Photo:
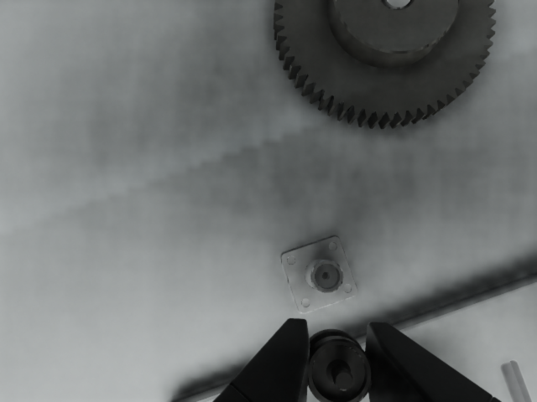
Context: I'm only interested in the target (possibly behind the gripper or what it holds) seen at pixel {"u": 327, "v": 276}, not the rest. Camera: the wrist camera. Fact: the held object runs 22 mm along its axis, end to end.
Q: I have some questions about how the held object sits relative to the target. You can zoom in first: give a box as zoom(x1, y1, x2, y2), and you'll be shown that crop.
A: zoom(180, 192, 390, 402)
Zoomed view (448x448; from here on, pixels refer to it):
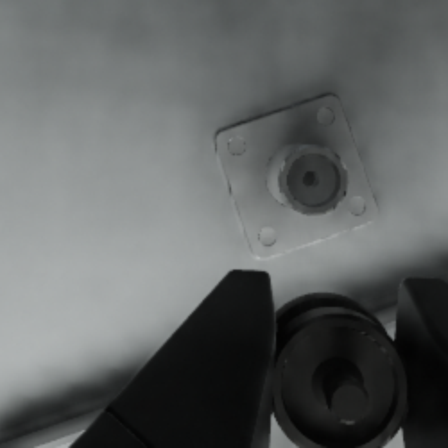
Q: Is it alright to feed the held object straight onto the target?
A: No. Tilt the held object's tail end 3° right and 2° down in the image, pivoting on its leading end. Shift the held object 0.0192 m up in the image. Then slide it straight on.
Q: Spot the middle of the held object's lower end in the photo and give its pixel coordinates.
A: (323, 361)
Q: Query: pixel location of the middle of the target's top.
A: (313, 180)
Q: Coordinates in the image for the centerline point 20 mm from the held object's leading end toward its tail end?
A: (346, 397)
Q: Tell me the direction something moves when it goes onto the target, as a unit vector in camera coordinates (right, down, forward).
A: [-0.03, 0.11, 0.99]
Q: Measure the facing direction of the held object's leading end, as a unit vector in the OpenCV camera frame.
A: [0.03, 0.16, 0.99]
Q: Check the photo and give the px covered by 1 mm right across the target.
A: 8.5
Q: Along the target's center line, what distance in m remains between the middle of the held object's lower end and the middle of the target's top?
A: Can't tell exactly from nearly end-on: about 0.0000 to 0.0120 m. A look from the side would settle it.
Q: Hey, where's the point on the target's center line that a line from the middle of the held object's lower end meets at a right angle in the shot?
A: (323, 182)
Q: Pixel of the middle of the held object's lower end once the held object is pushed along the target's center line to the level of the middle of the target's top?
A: (314, 348)
